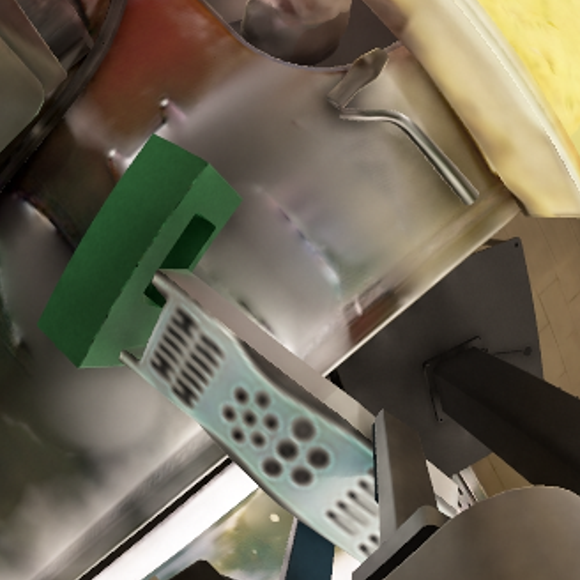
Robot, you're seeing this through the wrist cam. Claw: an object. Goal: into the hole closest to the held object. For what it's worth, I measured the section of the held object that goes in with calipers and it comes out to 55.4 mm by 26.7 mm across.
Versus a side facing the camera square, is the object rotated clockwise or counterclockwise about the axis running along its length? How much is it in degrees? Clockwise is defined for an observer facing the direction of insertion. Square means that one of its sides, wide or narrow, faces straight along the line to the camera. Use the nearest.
counterclockwise, 30°
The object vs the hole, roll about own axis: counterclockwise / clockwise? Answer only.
counterclockwise
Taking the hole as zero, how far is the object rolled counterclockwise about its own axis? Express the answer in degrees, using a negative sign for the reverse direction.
15
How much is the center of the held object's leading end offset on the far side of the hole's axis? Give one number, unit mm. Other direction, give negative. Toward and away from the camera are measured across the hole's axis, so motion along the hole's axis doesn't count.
-6.5
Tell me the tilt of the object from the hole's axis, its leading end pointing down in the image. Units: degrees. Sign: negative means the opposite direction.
-1
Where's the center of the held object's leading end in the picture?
(150, 314)
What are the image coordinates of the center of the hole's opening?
(177, 262)
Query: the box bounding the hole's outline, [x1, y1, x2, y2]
[136, 211, 217, 308]
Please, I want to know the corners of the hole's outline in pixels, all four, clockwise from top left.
(197, 211), (217, 226), (162, 308), (136, 303)
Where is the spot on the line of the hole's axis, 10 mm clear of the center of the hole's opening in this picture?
(190, 272)
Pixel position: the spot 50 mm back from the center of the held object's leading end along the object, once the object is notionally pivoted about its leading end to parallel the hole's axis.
(222, 373)
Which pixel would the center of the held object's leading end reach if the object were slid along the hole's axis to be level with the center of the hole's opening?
(137, 303)
